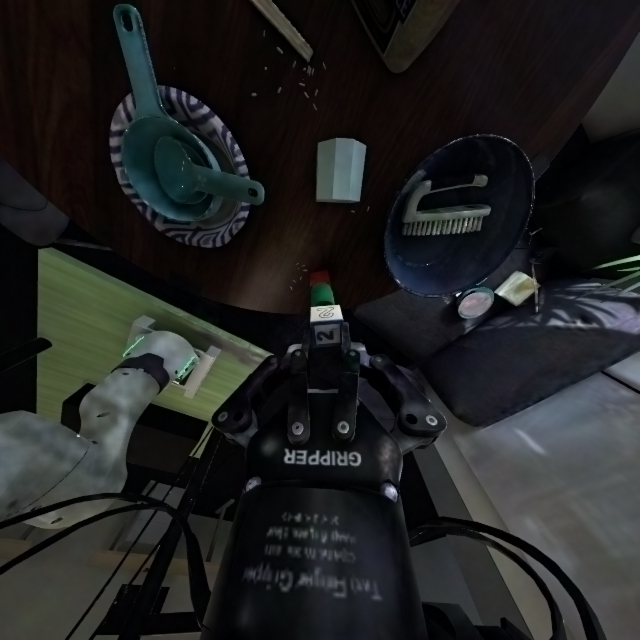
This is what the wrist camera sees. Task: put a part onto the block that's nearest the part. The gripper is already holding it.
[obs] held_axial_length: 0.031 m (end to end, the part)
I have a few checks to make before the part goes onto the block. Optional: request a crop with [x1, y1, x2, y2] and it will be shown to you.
[260, 270, 360, 370]
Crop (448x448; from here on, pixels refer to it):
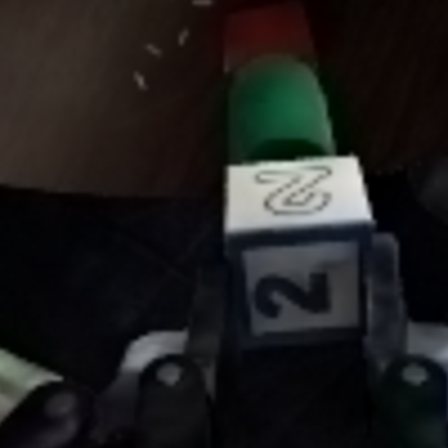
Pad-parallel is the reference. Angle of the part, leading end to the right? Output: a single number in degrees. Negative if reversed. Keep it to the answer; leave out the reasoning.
-5
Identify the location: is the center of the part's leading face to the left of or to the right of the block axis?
right
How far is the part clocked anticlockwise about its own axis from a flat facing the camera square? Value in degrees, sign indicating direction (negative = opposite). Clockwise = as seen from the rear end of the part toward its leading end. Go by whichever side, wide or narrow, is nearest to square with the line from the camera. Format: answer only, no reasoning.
-1
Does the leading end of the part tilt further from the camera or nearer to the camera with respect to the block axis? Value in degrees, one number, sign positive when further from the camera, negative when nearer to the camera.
-1
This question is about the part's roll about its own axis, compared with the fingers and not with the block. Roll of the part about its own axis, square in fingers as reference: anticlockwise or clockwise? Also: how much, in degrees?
1° anticlockwise
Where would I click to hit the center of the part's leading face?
(296, 215)
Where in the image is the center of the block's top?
(285, 187)
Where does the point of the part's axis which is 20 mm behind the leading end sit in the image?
(300, 260)
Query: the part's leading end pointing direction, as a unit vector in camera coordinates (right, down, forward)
[-0.02, -0.51, 0.86]
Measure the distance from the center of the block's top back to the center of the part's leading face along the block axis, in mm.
12
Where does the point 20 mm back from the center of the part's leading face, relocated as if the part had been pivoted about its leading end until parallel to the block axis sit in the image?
(301, 258)
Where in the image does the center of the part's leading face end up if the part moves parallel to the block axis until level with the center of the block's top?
(293, 192)
